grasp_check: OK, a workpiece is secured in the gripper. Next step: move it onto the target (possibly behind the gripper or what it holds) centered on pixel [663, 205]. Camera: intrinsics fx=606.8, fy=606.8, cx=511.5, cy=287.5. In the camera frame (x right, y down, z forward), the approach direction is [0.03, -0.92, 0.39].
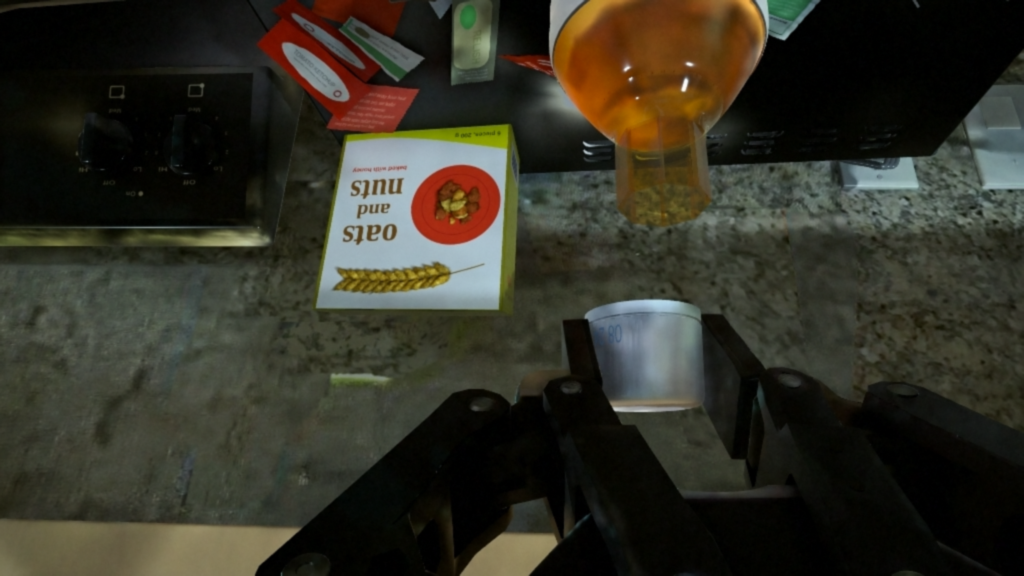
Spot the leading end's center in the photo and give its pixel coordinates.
(641, 315)

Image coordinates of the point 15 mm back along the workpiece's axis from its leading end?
(644, 370)

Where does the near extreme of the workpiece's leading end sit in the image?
(638, 299)

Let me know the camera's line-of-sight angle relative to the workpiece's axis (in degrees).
75°

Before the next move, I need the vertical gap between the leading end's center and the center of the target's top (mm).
30.1 mm

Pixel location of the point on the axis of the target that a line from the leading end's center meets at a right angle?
(671, 306)

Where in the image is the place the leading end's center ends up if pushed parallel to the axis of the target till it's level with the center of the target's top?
(635, 218)

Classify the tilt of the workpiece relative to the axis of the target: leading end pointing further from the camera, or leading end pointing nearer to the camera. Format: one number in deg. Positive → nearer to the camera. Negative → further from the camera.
+6

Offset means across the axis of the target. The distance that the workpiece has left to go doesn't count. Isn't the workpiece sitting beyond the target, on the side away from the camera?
Yes

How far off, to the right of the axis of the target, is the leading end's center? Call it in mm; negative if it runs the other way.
-8.0

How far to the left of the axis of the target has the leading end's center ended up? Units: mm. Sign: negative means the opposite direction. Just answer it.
+8.0
